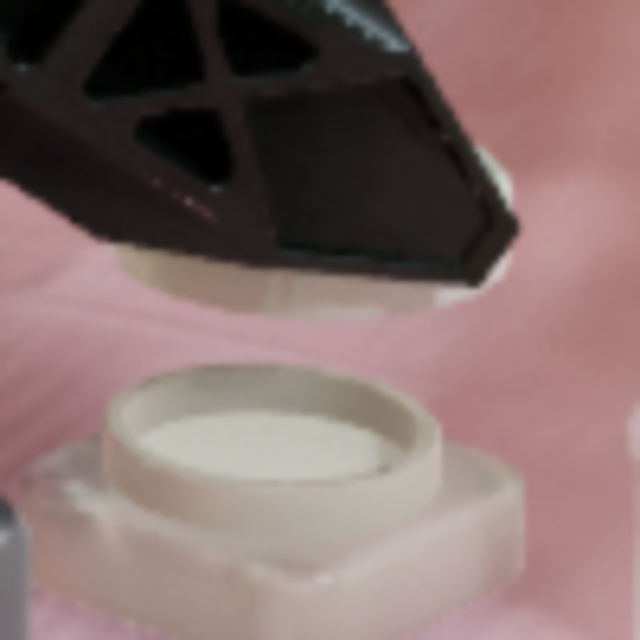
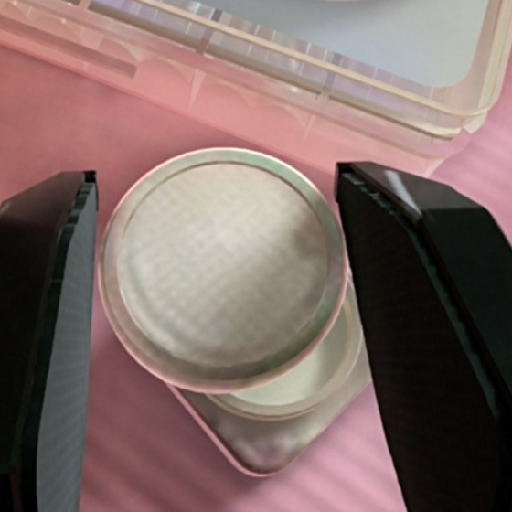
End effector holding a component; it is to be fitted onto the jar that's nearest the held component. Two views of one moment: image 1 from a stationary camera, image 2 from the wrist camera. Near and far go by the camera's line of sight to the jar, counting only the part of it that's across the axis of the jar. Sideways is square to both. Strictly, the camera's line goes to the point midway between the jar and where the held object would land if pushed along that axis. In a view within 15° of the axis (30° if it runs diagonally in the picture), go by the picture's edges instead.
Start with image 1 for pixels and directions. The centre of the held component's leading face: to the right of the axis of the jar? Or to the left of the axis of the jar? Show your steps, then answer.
Leading end at (308, 252), jar at (273, 422)
Gap along the axis ≈ 10.4 mm
Pushed straight on, it lands at (304, 381)
Its miss has a component of 28.7 px right
Scale that way ≈ 13.3 px/mm
Offset = 28.7 / 13.3 = 2.2 mm
Answer: right

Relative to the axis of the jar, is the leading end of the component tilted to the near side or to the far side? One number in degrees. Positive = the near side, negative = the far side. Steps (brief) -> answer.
If it were straight, the component would be seen about 69° from end-on
It's seen about 71° from end-on
Its rear end leans 71 - 69 = 2° to the far side, so its leading end points to the near side
Answer: 2

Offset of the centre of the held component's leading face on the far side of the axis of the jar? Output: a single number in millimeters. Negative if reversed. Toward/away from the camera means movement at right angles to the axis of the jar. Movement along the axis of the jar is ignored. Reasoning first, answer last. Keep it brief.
Image 1: leading end at (308, 252), jar at (273, 422)
Image 2: leading end at (221, 271), jar at (271, 318)
Let g be the gap along the axis, d the offset away from image 1's camera, and s the offset to the right in image 1
s ≈ 2.2 mm
In image 1 it looks 12.8 mm out along the axis: 0.93 g + 0.37 d = 12.8
In image 2 it looks -8.6 mm across the axis (right is positive): -0.89 d - 0.45 s = -8.6
Solving: g = 10.4 mm, d = 8.6 mm
Answer: 8.6

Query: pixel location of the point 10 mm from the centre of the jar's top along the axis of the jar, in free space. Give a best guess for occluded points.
(278, 297)

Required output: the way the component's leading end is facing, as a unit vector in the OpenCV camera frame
[-0.01, 0.95, 0.31]

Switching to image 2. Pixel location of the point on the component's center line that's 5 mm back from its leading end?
(224, 260)

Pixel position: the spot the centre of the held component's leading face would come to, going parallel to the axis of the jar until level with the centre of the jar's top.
(214, 291)
